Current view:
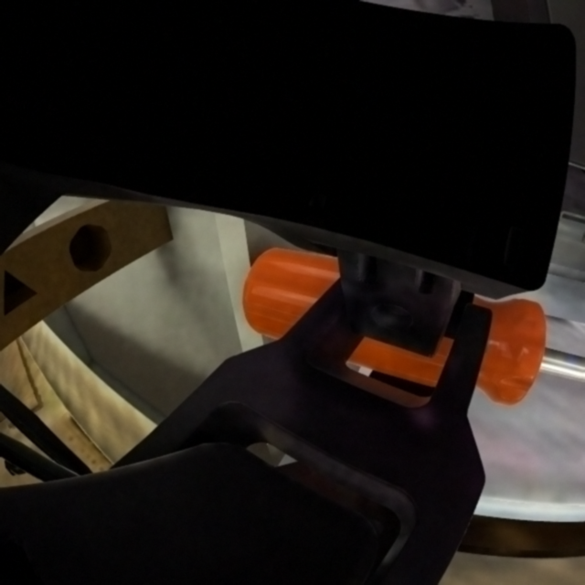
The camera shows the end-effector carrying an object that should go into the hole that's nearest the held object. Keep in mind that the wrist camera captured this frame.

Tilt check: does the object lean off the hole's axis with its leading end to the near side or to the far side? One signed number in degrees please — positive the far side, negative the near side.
1

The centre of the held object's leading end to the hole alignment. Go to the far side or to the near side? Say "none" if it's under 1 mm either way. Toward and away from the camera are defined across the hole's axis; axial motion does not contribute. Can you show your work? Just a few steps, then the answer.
Leading end at [263, 288], hole at [91, 248]
Gap along the axis ≈ 144.0 mm
Pushed straight in, it lands at [89, 247]
Its miss has a component of 2.0 px to the near side
Scale that way ≈ 1.25 px/mm
Offset = 2.0 / 1.25 = 1.6 mm
Answer: Far side

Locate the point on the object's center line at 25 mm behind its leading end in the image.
[331, 305]

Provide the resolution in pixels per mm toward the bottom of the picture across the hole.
1.5

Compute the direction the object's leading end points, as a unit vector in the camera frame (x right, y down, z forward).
[-0.87, -0.22, 0.45]

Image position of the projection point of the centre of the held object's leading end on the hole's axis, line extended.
[266, 289]

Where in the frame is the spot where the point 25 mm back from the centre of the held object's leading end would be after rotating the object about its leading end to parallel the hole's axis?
[332, 304]
